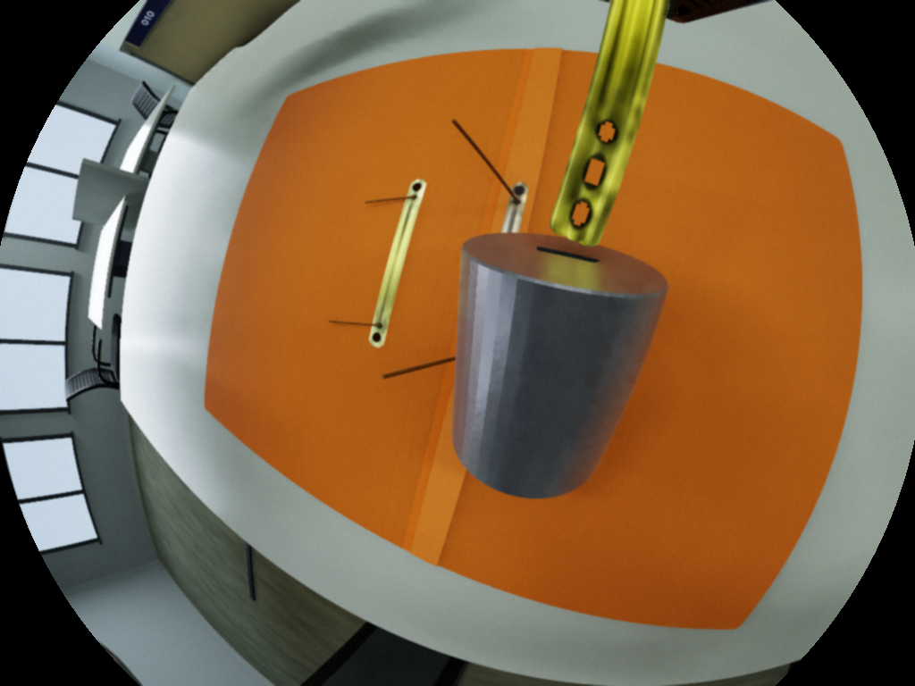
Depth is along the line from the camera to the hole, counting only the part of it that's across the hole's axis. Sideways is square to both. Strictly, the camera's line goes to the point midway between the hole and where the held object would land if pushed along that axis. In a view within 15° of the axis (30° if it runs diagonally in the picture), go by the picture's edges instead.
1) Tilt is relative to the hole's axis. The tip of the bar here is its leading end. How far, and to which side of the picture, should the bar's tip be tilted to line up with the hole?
11° to the right
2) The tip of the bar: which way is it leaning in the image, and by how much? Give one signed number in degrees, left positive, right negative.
11°
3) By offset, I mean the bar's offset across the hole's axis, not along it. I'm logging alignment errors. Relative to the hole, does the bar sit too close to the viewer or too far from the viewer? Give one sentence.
It sits too far from the viewer.
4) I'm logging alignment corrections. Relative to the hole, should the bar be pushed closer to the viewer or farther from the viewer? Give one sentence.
It should be pushed closer to the viewer.
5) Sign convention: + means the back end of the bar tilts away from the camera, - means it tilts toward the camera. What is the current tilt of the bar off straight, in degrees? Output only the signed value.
-2
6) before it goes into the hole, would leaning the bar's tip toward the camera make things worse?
no
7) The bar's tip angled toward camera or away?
away
